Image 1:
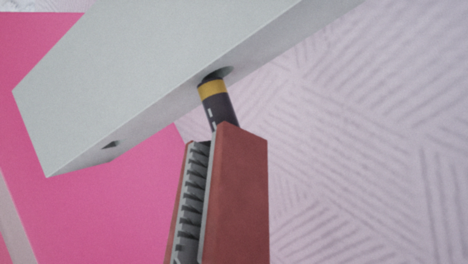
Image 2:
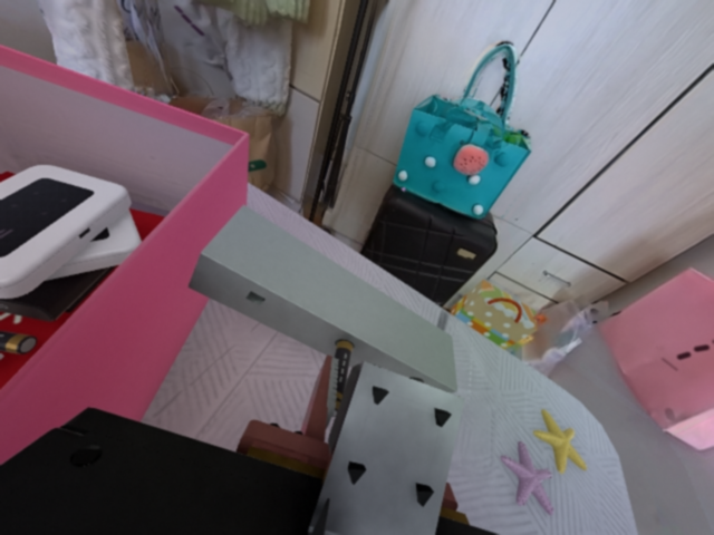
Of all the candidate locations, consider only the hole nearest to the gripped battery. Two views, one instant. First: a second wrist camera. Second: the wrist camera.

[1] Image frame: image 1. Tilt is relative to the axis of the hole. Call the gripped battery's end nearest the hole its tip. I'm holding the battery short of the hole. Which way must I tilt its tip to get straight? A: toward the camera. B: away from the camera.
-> A
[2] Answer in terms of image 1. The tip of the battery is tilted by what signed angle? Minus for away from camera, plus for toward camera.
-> -3.8°
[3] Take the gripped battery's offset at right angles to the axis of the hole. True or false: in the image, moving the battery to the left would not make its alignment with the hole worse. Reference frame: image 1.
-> False
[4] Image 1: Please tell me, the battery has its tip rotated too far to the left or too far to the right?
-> Too far to the right.
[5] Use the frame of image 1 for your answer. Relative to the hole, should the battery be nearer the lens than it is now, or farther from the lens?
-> Farther
